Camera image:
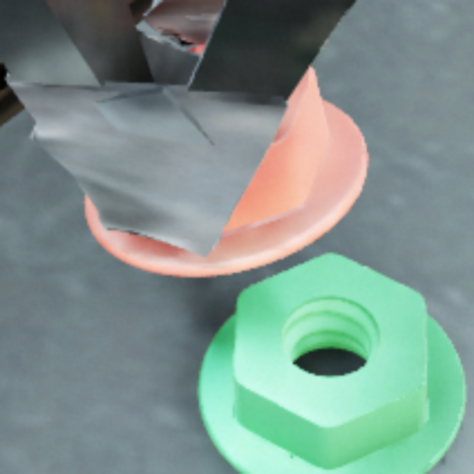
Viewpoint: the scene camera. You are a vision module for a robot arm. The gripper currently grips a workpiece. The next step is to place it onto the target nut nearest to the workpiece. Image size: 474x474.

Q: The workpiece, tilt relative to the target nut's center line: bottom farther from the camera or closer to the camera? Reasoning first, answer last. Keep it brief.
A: If it were straight, the workpiece would be seen about 39° from end-on
It's seen about 53° from end-on
Its upper end leans 53 - 39 = 14° farther from the camera, so its bottom points closer to the camera
Answer: closer

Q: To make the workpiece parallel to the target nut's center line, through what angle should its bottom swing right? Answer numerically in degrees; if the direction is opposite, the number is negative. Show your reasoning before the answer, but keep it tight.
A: Bottom at [226, 185]
10 mm back along its center line: [208, 119]
If it were straight, that would be at [222, 131]
The difference has a component of 13.2 px left
At about 8.58 px/mm, that's 13.2 / 8.58 = 1.5 mm
Its upper end leans asin(1.5 / 10) = 9° that way, so its bottom points right
Answer: -9

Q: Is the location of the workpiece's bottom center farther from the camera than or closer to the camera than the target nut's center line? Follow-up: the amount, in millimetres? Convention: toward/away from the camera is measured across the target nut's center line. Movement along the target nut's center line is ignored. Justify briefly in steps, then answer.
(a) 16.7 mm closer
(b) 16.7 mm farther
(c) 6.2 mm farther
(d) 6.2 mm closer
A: Bottom at [226, 185], target nut at [329, 335]
Gap along the axis ≈ 23.1 mm
Pushed straight on, it lands at [234, 298]
Its miss has a component of 39.6 px farther from the camera
Scale that way ≈ 6.41 px/mm
Offset = 39.6 / 6.41 = 6.2 mm
Answer: c
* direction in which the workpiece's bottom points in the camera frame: [0.26, 0.78, 0.57]
